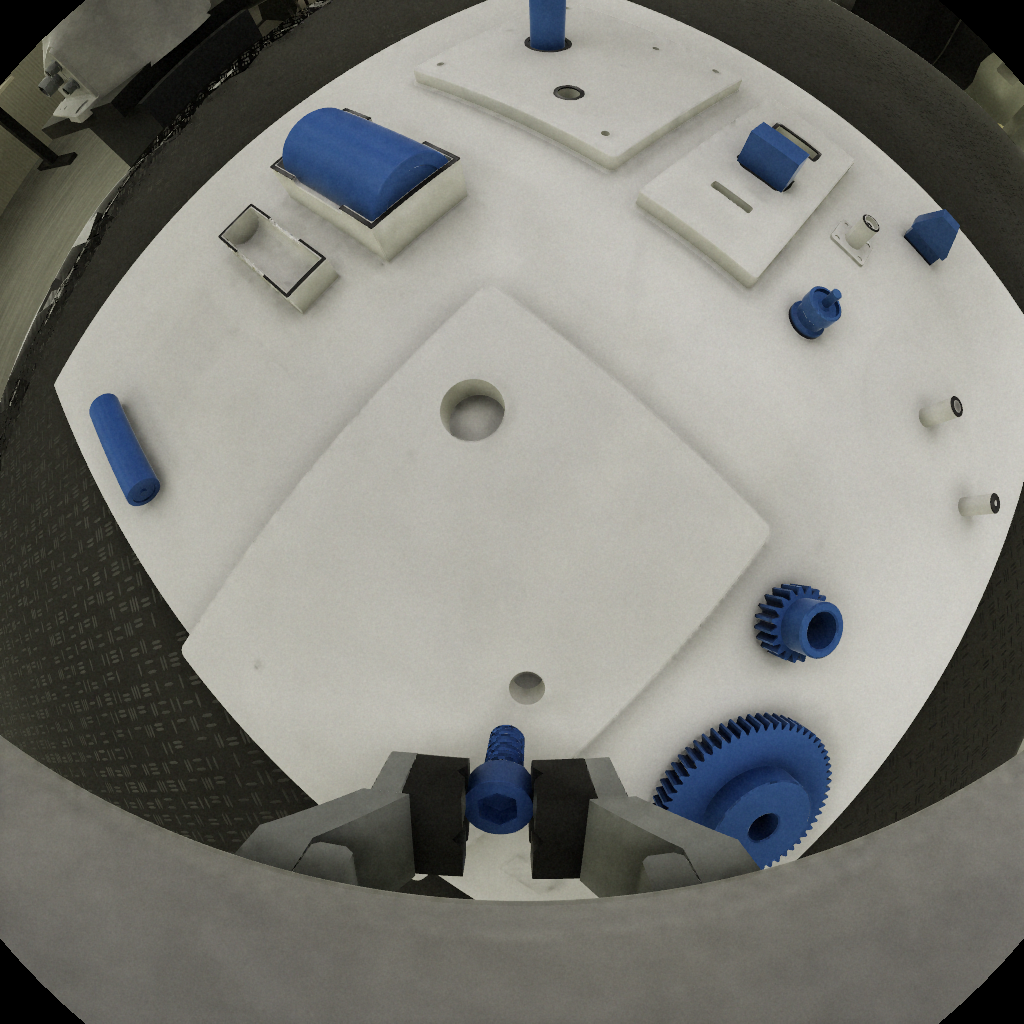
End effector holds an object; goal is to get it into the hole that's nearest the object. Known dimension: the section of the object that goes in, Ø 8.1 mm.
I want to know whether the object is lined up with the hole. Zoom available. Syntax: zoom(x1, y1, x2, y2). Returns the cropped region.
zoom(410, 650, 610, 850)
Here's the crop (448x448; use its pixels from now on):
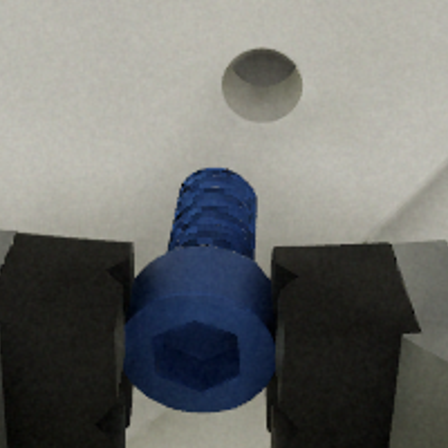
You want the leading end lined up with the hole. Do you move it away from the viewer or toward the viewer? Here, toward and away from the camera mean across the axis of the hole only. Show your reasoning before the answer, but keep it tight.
Leading end at [217, 199], hole at [262, 86]
Gap along the axis ≈ 14.1 mm
Pushed straight in, it lands at [224, 150]
Its miss has a component of 67.6 px away from the viewer
Scale that way ≈ 7.98 px/mm
Offset = 67.6 / 7.98 = 8.5 mm
=> Toward
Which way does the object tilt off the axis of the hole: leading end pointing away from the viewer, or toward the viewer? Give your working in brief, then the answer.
Leading end at [217, 199]
20 mm back along its center line: [204, 303]
If it were straight, that would be at [204, 293]
The difference has a component of 11.1 px away from the viewer
At about 9.64 px/mm, that's 11.1 / 9.64 = 1.2 mm
Its tail end leans asin(1.2 / 20) = 3° that way, so its leading end points toward the viewer
=> Toward
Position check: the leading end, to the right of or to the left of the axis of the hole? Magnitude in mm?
3.5 mm left
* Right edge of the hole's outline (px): [301, 89]
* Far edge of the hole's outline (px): [258, 122]
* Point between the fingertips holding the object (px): [201, 303]
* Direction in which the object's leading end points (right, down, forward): [0.05, 0.01, 1.00]
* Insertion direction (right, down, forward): [0.05, 0.07, 1.00]
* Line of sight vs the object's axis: 28°
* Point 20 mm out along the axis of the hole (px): [259, 150]
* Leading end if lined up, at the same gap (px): [260, 129]
